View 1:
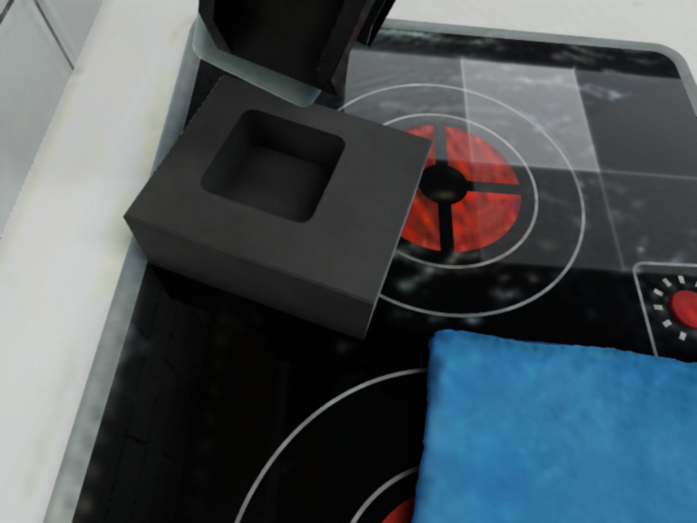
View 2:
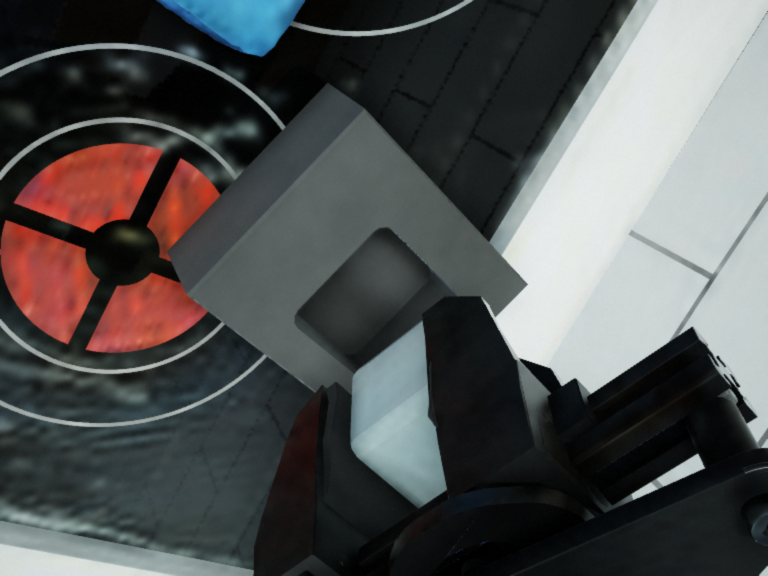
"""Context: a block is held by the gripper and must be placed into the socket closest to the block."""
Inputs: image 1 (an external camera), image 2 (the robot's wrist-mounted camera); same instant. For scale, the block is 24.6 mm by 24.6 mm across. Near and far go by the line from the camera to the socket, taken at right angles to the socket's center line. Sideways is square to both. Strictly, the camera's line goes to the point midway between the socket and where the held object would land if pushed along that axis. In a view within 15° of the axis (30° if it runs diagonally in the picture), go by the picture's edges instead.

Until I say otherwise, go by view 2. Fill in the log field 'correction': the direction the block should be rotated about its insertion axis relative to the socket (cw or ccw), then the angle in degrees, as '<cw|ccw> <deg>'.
cw 2

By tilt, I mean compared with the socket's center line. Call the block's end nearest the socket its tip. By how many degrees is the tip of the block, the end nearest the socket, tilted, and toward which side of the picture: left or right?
20° to the right

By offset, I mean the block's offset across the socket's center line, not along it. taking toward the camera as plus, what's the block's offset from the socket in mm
+1 mm

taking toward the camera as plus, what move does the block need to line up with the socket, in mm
-1 mm
